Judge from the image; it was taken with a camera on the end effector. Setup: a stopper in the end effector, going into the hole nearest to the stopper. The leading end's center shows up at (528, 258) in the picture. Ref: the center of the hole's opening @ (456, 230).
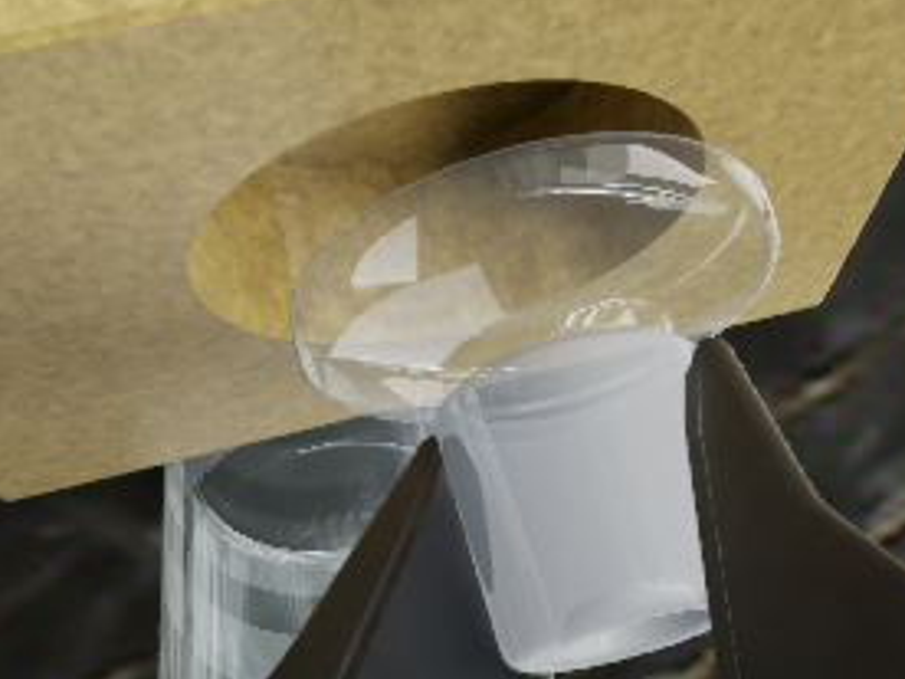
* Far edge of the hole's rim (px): (486, 322)
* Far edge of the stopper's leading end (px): (548, 344)
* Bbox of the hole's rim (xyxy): [188, 80, 706, 343]
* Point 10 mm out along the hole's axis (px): (488, 349)
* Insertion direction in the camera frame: [-0.27, -0.90, 0.34]
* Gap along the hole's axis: 2.1 mm
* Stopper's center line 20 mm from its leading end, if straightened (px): (597, 498)
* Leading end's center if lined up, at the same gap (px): (462, 255)
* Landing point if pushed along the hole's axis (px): (521, 234)

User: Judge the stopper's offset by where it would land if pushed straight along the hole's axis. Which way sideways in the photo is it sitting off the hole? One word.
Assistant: right

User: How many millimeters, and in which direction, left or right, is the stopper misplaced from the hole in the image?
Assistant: 4.8 mm, right

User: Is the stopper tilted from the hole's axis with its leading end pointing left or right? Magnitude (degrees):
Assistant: 0 degrees

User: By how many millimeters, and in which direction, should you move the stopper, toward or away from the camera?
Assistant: 3.8 mm toward the camera

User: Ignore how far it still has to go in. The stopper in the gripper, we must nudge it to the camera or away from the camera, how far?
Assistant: To the camera, 3.8 mm.

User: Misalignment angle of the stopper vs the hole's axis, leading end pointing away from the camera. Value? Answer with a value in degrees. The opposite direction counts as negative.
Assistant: 1
